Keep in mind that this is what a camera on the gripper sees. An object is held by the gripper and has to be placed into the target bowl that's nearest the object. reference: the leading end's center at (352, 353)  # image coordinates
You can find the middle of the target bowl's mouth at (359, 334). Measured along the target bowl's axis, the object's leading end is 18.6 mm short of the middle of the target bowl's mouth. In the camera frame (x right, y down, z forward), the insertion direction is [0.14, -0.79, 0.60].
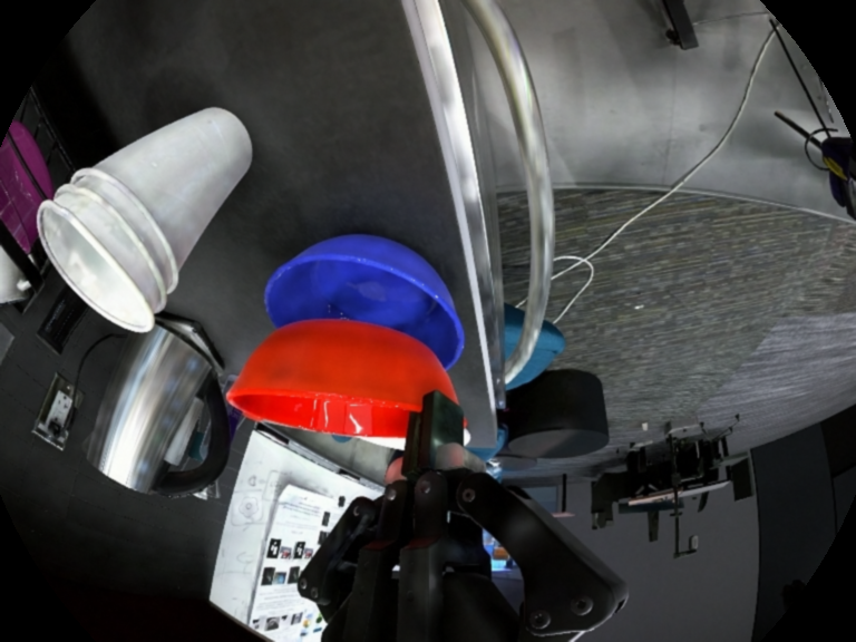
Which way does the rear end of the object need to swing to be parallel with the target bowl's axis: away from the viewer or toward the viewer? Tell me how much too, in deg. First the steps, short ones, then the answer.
If it were straight, the object would be seen about 62° from end-on
It's seen about 70° from end-on
Its rear end leans 70 - 62 = 8° away from the viewer, so its leading end points toward the viewer
So: toward, 8°

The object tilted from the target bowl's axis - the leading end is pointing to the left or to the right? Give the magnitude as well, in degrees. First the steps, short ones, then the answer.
Leading end at (352, 353)
30 mm back along its center line: (347, 400)
If it were straight, that would be at (339, 397)
The difference has a component of 8.5 px to the right
At about 1.69 px/mm, that's 8.5 / 1.69 = 5.0 mm
Its rear end leans asin(5.0 / 30) = 10° that way, so its leading end points to the left
So: left, 10°

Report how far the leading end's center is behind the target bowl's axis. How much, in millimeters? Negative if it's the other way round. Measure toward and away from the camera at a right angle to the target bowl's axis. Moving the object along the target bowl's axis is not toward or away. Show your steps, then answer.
Leading end at (352, 353), target bowl at (359, 334)
Gap along the axis ≈ 18.6 mm
Pushed straight in, it lands at (359, 329)
Its miss has a component of 5.0 px toward the viewer
Scale that way ≈ 0.78 px/mm
Offset = 5.0 / 0.78 = 6.4 mm
So: -6.4

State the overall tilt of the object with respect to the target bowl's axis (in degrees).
12°
